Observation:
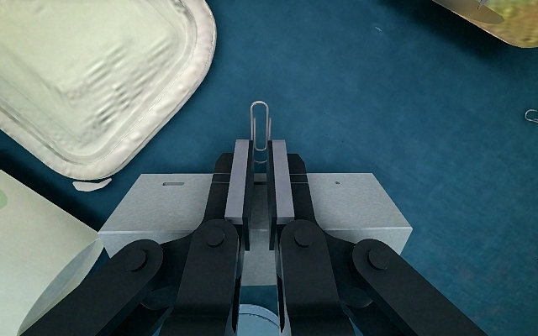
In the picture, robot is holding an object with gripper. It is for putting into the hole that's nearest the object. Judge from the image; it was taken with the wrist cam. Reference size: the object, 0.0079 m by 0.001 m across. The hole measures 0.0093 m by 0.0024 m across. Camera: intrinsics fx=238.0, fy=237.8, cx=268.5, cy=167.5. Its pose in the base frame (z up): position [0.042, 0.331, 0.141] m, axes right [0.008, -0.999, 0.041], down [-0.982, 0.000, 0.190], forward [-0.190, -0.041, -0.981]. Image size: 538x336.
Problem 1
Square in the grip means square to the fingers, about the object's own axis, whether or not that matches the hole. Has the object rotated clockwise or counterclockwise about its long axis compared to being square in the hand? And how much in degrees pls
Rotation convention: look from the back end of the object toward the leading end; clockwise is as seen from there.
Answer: 0°

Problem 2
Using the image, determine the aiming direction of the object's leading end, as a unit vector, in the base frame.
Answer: [-0.88, 0.00, -0.48]

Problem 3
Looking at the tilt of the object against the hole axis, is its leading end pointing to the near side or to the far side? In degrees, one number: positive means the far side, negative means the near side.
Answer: 7

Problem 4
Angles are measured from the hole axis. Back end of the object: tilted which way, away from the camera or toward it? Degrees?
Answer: Toward the camera, 7°
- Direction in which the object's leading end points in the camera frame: [-0.03, 0.77, 0.64]
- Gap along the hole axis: 9 mm
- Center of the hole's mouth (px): (256, 183)

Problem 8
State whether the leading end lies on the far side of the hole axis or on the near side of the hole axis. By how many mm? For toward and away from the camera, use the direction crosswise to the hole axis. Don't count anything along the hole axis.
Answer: 2 mm to the far side

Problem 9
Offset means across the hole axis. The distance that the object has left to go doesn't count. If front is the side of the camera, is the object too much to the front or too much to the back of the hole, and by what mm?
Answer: Too much to the back, 2 mm.
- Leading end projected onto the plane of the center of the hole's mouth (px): (260, 181)

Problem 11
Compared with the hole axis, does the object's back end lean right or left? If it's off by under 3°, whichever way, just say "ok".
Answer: ok

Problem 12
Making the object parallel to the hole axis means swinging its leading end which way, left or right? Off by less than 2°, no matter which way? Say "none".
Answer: none
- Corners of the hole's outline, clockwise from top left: (246, 181), (266, 181), (267, 184), (246, 185)
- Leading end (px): (260, 163)
